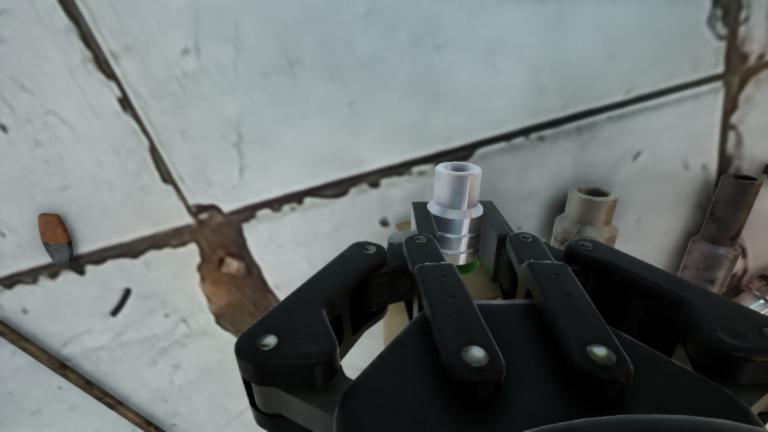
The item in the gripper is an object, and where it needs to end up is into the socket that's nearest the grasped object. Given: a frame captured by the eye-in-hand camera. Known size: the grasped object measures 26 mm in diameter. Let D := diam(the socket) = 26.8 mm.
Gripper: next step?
Move the object 0.3 cm closer to the camera. Then slide it straight in.
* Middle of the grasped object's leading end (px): (451, 252)
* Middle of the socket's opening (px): (450, 259)
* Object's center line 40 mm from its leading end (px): (457, 172)
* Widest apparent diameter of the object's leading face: 55 px
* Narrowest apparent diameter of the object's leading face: 26 px
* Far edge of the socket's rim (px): (451, 246)
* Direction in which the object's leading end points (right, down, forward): [0.00, 0.92, 0.40]
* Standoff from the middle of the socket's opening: 0.3 cm
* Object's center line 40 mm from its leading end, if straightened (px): (457, 172)
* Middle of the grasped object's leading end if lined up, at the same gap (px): (450, 254)
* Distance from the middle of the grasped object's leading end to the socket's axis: 0.3 cm
